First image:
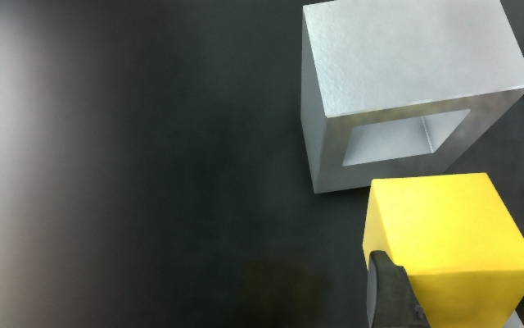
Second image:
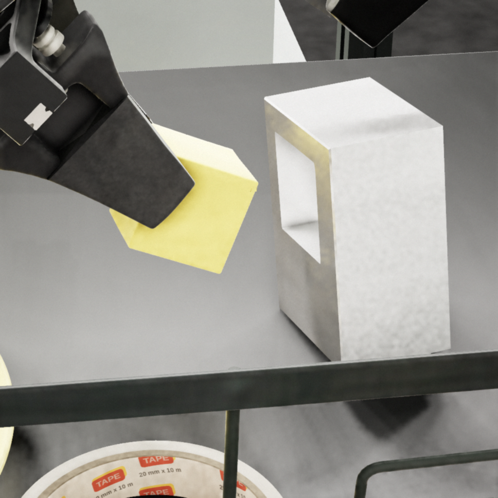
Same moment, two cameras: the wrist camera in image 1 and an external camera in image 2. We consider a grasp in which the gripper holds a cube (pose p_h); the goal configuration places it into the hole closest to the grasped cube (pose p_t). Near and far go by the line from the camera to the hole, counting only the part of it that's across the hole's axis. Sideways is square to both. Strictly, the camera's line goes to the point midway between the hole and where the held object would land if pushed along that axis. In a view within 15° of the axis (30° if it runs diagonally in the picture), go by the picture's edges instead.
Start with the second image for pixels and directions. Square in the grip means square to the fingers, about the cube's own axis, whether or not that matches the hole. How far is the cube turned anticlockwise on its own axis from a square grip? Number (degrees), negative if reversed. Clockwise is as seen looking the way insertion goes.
1
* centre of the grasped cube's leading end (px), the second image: (227, 211)
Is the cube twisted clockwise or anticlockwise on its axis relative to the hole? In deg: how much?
2° clockwise
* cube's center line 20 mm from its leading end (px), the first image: (437, 263)
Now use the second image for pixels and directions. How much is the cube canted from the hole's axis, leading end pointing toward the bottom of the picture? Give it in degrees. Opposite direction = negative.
27
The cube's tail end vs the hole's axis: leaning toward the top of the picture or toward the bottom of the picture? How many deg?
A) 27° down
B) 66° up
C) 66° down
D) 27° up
D
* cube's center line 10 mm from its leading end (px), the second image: (201, 203)
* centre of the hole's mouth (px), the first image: (399, 140)
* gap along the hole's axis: 25.8 mm
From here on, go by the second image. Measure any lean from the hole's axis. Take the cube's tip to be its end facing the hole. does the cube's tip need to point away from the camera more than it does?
no
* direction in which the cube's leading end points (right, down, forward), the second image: [0.89, 0.27, 0.37]
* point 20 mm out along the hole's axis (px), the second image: (243, 208)
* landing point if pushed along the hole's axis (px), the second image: (297, 196)
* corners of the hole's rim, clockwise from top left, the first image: (353, 126), (472, 108), (435, 152), (341, 166)
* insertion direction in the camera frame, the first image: [-0.13, -0.93, 0.35]
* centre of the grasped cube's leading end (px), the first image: (418, 211)
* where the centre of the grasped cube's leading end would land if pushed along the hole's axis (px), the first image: (399, 140)
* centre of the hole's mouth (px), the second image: (297, 196)
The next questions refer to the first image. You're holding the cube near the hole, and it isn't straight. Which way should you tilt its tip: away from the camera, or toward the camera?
toward
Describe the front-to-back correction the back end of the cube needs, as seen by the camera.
Leaning away from the camera
